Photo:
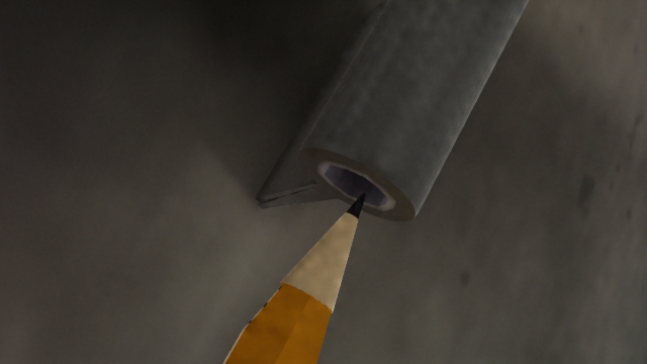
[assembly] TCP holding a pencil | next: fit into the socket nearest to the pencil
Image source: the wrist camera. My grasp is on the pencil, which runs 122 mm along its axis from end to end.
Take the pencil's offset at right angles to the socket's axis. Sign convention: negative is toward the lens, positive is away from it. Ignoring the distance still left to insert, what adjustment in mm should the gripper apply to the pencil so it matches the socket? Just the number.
2.2
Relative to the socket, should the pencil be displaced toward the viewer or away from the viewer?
Away from the viewer
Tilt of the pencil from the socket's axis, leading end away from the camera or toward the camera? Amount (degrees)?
0°
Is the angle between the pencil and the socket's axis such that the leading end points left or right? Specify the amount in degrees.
0°
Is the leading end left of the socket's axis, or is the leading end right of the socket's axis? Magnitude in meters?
Right, 0.0011 m
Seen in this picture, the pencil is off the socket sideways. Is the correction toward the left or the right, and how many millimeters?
Toward the left, 1.1 mm
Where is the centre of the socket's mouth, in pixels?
(355, 186)
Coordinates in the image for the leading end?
(364, 194)
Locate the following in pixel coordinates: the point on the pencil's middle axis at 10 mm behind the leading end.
(311, 288)
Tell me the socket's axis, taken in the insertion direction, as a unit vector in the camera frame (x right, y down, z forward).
[0.48, -0.83, 0.30]
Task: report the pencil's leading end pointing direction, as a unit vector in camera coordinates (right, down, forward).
[0.48, -0.83, 0.29]
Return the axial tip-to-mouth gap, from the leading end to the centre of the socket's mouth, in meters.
0.0010 m
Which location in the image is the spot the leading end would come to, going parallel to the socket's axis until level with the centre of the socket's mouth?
(369, 185)
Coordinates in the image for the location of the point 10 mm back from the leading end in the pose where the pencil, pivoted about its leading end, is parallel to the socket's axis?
(312, 288)
